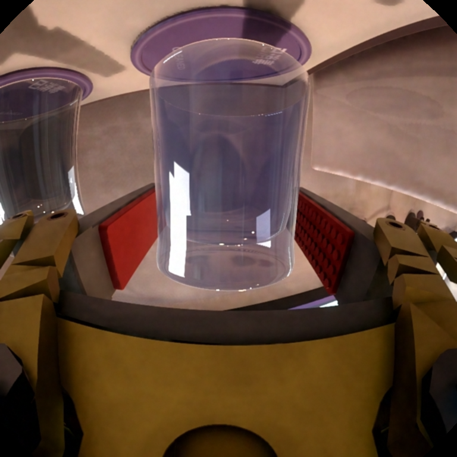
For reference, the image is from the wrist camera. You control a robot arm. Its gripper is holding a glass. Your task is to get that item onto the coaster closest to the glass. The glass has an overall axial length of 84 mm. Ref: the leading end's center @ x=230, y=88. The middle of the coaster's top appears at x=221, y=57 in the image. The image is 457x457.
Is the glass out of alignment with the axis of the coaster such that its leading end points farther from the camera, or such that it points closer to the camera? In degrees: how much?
Farther, 14°
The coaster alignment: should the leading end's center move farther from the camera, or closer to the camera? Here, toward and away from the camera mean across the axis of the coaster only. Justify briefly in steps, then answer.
Leading end at x=230, y=88, coaster at x=221, y=57
Gap along the axis ≈ 19.5 mm
Pushed straight on, it lands at x=228, y=54
Its miss has a component of 3.0 px closer to the camera
Scale that way ≈ 0.75 px/mm
Offset = 3.0 / 0.75 = 4.0 mm
So: Farther
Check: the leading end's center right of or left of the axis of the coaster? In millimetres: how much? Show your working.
Leading end at x=230, y=88, coaster at x=221, y=57
Gap along the axis ≈ 19.5 mm
Pushed straight on, it lands at x=228, y=54
Its miss has a component of 7.3 px right
Scale that way ≈ 2.03 px/mm
Offset = 7.3 / 2.03 = 3.6 mm
So: Right, 3.6 mm
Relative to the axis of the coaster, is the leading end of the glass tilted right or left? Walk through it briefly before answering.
Leading end at x=230, y=88
50 mm back along its center line: x=226, y=189
If it were straight, that would be at x=233, y=187
The difference has a component of 6.9 px left
At about 2.12 px/mm, that's 6.9 / 2.12 = 3.3 mm
Its rear end leans asin(3.3 / 50) = 4° that way, so its leading end points right
So: Right
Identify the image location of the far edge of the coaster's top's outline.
x=223, y=81
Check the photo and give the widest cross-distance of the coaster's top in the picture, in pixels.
179 px
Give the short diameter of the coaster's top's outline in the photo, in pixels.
73 px
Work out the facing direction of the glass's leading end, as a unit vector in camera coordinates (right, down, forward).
[0.03, -0.99, -0.15]
